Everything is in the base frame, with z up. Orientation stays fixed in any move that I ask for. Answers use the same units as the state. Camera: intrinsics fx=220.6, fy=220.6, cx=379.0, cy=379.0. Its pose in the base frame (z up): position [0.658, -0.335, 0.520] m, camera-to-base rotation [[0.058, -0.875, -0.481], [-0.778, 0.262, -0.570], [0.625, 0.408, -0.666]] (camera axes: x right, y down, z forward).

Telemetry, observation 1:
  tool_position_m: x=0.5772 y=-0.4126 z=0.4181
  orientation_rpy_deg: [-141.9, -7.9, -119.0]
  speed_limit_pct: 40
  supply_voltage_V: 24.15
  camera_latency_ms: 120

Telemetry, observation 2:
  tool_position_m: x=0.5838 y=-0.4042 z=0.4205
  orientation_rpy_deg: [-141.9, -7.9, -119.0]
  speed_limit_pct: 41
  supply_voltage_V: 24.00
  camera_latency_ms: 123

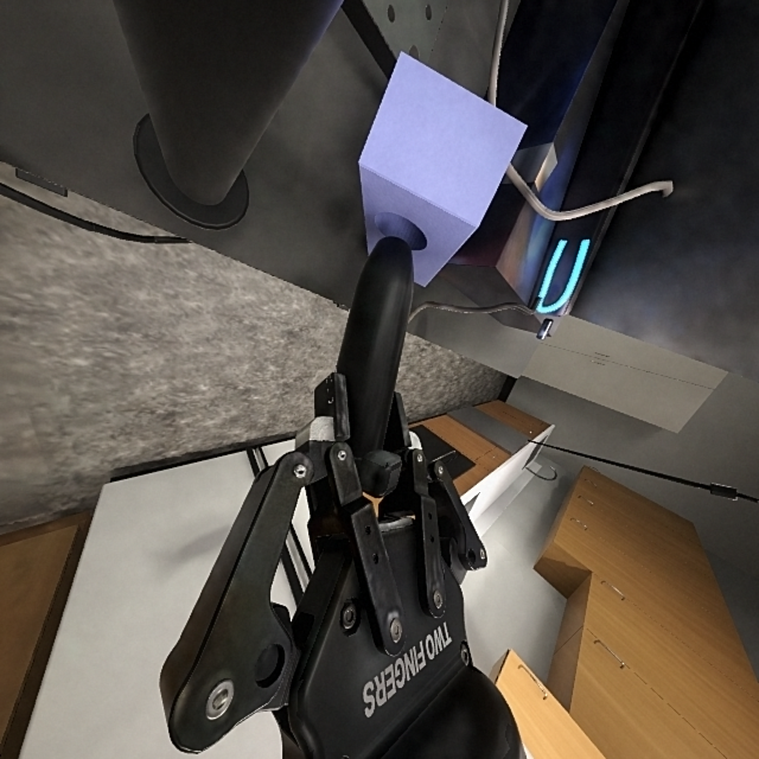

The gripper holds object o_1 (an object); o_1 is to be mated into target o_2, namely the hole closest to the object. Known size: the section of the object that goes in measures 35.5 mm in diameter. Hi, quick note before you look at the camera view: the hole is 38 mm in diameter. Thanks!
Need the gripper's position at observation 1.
x=0.5772 y=-0.4126 z=0.4181
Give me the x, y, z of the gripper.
x=0.5838 y=-0.4042 z=0.4205
